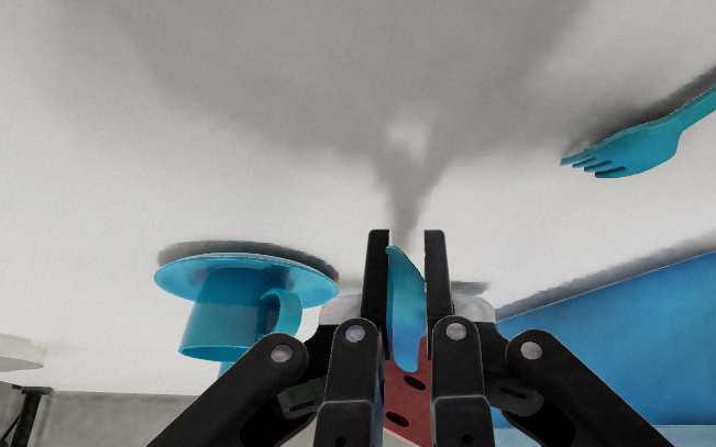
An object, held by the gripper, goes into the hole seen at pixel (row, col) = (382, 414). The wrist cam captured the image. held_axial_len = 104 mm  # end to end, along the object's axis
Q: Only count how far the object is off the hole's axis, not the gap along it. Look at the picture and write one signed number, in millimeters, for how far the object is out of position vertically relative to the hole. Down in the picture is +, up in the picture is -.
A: -3.2 mm
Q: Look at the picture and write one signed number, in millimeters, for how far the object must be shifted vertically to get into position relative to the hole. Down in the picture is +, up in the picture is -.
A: +3.2 mm
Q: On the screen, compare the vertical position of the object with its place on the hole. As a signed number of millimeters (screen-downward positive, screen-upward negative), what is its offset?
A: -3.2 mm
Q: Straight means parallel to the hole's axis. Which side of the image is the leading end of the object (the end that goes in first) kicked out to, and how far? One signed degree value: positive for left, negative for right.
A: -8°
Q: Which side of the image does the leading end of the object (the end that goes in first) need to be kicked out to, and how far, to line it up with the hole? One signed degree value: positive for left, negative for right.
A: 8°
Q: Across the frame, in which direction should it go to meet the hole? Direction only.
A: right
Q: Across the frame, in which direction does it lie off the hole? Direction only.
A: left
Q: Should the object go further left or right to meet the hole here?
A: right
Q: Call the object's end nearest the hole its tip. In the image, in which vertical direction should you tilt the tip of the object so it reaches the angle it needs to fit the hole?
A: Up
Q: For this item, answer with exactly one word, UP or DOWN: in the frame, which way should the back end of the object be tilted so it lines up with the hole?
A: DOWN
